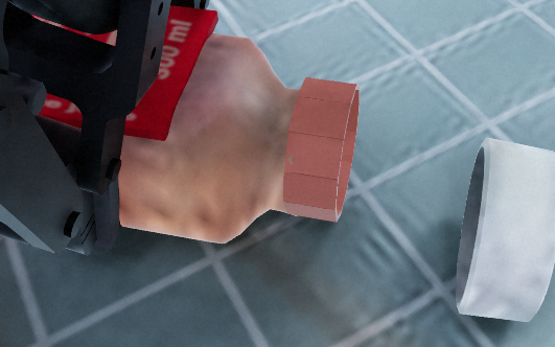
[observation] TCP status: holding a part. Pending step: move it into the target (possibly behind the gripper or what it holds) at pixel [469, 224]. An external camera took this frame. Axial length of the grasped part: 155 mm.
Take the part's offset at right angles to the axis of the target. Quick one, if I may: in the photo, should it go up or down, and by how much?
Down, 13.1 mm

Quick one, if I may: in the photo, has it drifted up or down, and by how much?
Up, 13.1 mm

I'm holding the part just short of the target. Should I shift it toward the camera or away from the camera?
I should shift it toward the camera.

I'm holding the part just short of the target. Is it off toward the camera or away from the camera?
It's off away from the camera.

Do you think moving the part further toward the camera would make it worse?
No
